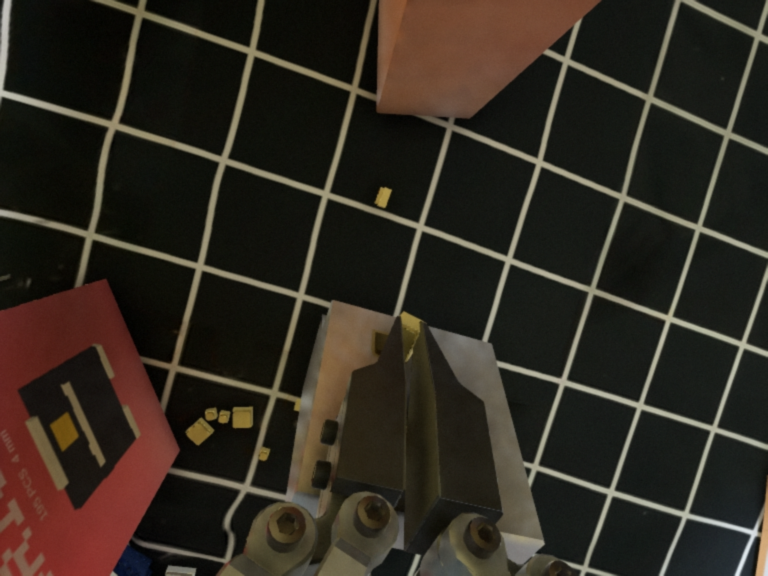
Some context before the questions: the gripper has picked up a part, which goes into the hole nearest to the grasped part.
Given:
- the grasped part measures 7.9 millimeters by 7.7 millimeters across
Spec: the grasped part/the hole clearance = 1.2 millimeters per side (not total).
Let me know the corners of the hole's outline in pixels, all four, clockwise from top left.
(375, 331), (404, 339), (405, 361), (374, 353)

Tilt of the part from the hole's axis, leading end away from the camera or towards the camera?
Towards

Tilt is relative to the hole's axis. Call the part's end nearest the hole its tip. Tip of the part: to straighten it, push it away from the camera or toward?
Away

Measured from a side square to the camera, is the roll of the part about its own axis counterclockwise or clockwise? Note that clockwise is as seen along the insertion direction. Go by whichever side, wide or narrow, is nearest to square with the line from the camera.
Clockwise

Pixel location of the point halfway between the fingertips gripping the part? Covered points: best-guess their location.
(407, 319)

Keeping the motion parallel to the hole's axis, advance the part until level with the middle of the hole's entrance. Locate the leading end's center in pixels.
(396, 355)

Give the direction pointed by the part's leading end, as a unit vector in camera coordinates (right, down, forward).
[-0.32, 0.83, 0.47]

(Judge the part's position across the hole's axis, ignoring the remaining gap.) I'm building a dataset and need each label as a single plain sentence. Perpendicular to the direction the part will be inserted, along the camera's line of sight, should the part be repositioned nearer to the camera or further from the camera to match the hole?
It should be repositioned further from the camera.

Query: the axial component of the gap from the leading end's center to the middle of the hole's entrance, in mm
1.5 mm

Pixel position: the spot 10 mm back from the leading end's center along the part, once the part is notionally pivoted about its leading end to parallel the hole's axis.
(409, 328)

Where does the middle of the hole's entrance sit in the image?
(390, 346)

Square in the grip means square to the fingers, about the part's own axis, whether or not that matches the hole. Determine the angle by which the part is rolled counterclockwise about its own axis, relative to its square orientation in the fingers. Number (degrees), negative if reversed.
-22

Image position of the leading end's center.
(397, 352)

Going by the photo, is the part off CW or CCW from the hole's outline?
It's off 24° CW.

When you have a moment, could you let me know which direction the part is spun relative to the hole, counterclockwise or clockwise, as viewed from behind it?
Clockwise

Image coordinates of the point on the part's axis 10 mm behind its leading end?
(409, 326)

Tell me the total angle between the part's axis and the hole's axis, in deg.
5 degrees
